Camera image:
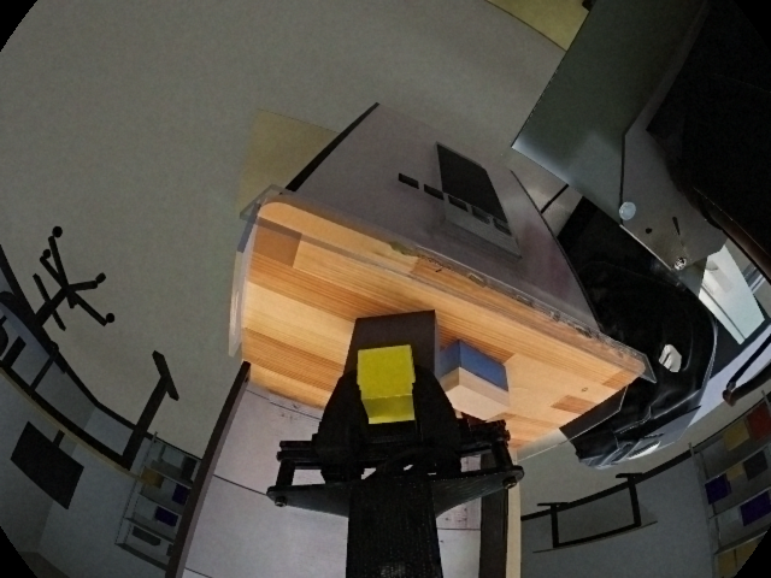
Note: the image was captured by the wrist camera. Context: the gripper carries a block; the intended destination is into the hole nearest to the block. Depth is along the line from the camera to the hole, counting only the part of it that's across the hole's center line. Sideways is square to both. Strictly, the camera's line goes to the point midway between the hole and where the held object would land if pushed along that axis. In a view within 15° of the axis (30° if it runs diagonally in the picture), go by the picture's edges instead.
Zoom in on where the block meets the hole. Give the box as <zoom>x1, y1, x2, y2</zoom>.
<zoom>330, 340, 460, 470</zoom>
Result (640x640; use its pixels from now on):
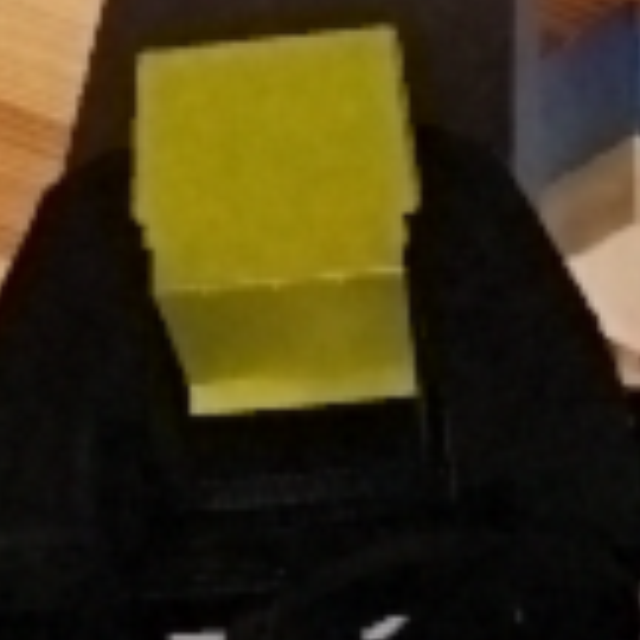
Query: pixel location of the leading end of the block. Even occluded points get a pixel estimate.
[303, 290]
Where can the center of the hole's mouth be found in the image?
[242, 314]
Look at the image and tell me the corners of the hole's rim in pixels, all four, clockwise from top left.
[148, 213], [369, 202], [348, 428], [108, 427]
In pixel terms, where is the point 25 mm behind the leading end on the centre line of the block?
[277, 174]
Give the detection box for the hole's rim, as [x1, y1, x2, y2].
[108, 202, 369, 428]
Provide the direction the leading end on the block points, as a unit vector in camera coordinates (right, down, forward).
[0.12, 0.74, 0.66]
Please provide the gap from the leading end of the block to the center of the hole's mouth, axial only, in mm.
6.0 mm
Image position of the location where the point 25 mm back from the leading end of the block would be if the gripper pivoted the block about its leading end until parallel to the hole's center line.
[243, 171]
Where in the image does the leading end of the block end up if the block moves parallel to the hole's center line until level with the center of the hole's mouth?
[316, 314]
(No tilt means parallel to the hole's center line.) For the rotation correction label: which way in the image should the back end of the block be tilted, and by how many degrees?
Left, 7°
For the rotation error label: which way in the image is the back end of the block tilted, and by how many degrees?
Right, 7°
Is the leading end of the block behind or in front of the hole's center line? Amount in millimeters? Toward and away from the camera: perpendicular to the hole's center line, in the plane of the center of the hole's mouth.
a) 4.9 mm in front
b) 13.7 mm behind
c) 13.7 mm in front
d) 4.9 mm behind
a
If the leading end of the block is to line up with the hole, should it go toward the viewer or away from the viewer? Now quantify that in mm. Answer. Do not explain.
away, 4.9 mm
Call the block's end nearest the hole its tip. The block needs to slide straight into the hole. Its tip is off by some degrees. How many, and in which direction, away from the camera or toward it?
5 degrees, away from the camera.
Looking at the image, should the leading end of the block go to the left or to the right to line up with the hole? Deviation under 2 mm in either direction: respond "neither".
left
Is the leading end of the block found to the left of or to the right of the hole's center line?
right
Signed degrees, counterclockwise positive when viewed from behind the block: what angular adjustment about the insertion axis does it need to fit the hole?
-8
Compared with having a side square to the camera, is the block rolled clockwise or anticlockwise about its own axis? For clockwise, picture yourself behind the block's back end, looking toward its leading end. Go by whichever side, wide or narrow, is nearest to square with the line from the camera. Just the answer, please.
clockwise
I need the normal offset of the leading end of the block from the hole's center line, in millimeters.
9.1 mm
